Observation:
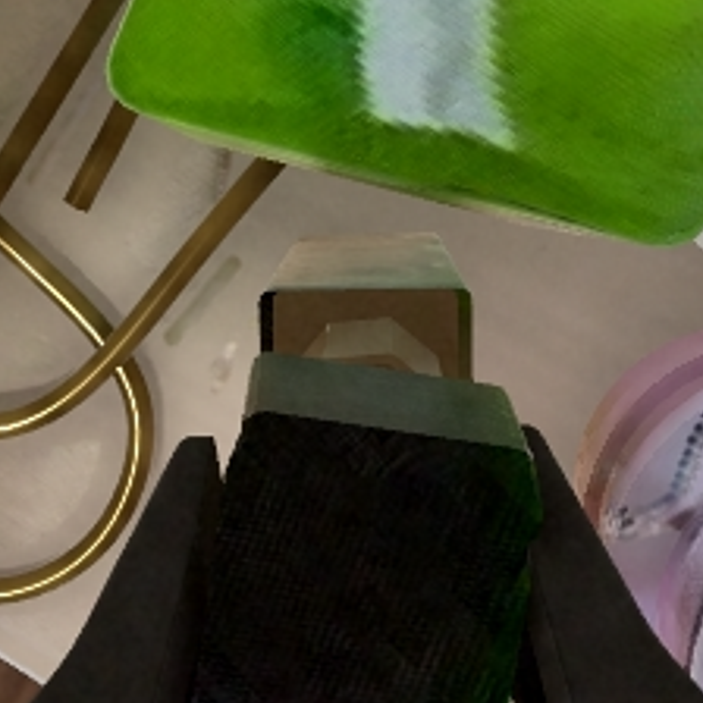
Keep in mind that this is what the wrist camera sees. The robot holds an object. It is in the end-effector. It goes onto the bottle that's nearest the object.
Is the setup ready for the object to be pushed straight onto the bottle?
Yes. It's lined up and straight, so guide it straight on.
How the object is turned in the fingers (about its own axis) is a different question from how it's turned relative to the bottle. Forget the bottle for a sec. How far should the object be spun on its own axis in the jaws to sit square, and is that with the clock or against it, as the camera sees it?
11 degrees against the clock
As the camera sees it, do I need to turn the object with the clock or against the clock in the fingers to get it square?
against
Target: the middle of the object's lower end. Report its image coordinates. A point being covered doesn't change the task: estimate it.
[360, 509]
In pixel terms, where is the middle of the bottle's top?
[365, 438]
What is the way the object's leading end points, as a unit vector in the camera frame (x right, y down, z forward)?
[0.03, -0.15, 0.99]
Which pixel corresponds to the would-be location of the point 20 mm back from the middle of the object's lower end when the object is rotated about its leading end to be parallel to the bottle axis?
[358, 569]
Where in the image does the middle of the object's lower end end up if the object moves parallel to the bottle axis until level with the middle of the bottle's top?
[363, 436]
